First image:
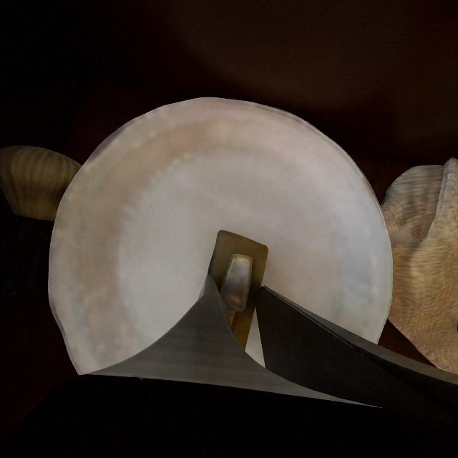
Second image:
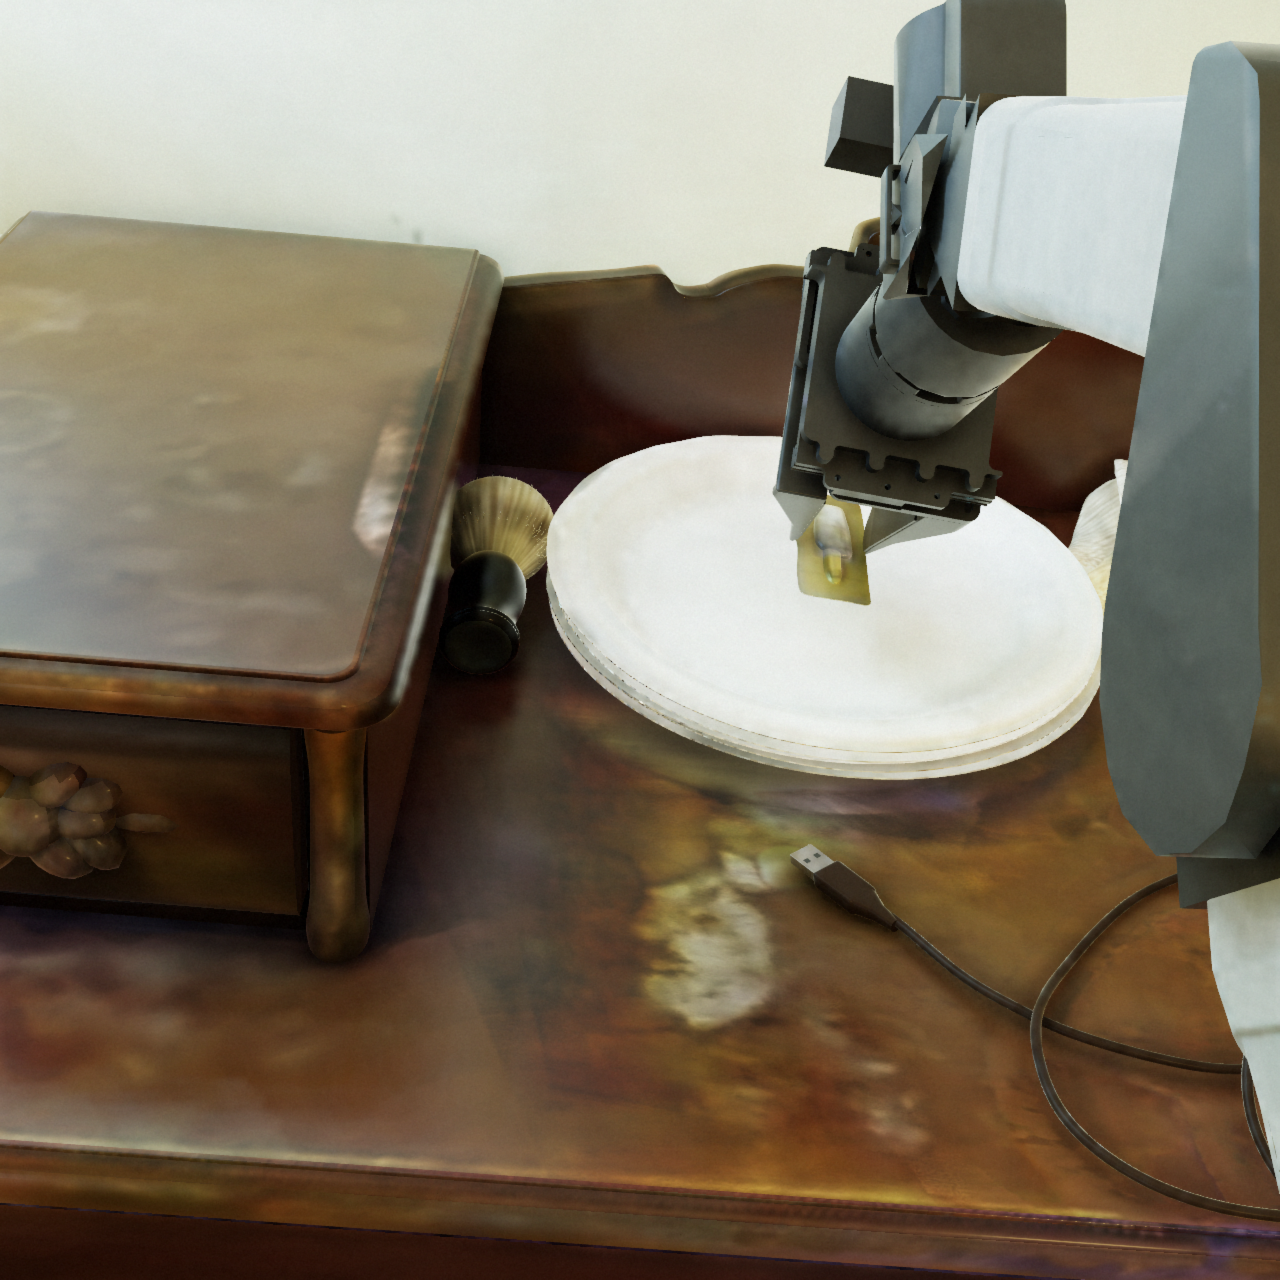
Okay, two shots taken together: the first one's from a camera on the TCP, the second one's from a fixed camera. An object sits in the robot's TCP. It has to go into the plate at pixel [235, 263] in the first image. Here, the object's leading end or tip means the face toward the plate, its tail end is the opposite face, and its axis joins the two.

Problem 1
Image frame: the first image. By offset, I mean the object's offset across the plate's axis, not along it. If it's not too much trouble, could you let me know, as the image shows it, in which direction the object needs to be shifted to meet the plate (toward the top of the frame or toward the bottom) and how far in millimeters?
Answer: Toward the top of the frame, 16.3 mm

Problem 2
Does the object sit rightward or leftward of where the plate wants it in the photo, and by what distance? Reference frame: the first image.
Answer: Leftward, 6.4 mm

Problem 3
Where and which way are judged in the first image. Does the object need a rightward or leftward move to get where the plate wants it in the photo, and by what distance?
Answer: Rightward, 6.4 mm

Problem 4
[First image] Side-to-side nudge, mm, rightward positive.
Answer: 6.4 mm

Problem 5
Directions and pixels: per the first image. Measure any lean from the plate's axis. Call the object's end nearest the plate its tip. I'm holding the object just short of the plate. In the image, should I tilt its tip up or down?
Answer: Down

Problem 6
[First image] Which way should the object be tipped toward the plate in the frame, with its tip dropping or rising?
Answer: dropping

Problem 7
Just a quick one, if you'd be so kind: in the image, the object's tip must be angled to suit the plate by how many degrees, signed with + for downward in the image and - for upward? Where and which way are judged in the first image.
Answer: +10°

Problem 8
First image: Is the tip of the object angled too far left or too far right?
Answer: Too far left

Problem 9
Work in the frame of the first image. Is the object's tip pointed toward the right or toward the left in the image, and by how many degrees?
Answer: Toward the left, 5°
